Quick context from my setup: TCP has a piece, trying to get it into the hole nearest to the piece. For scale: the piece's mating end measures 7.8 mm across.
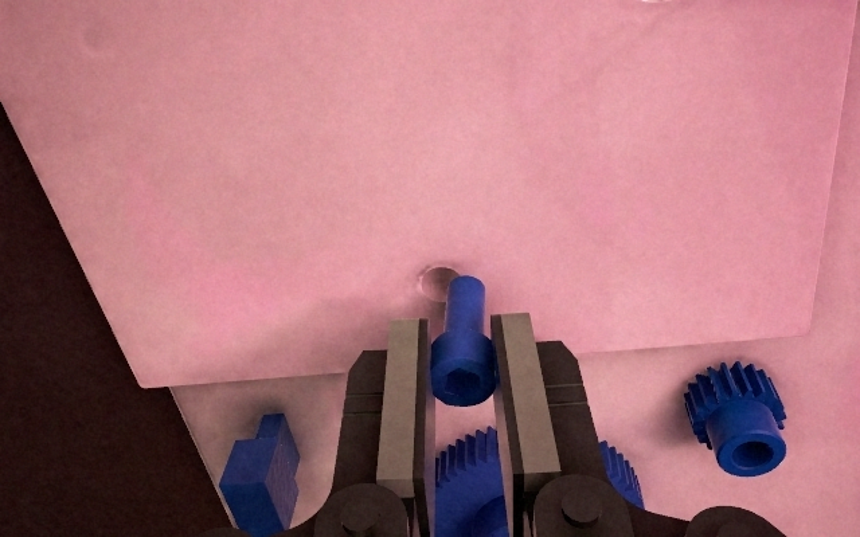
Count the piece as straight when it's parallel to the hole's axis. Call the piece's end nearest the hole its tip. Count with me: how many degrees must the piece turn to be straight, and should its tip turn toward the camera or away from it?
3 degrees, away from the camera.

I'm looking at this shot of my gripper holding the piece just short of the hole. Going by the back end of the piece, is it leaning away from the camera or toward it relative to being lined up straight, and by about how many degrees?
Away from the camera, 3°

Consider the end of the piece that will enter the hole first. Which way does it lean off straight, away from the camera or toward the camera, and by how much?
Toward the camera, 3°

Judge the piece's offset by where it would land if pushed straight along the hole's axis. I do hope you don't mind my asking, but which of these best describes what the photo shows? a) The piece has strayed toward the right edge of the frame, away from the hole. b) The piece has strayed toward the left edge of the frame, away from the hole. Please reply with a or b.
a

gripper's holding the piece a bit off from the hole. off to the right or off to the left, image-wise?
to the right
